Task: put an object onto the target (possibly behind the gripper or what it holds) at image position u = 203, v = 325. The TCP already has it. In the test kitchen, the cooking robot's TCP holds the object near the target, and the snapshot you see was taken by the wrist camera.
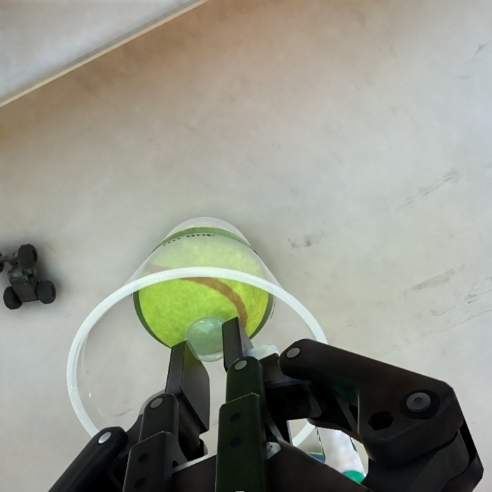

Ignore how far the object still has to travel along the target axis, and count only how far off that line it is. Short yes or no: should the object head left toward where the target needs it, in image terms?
Yes

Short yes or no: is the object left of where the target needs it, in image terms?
No

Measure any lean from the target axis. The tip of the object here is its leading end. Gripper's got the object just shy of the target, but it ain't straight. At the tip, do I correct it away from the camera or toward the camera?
Toward

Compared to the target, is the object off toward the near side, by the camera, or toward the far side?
Toward the far side, 1.7 mm.
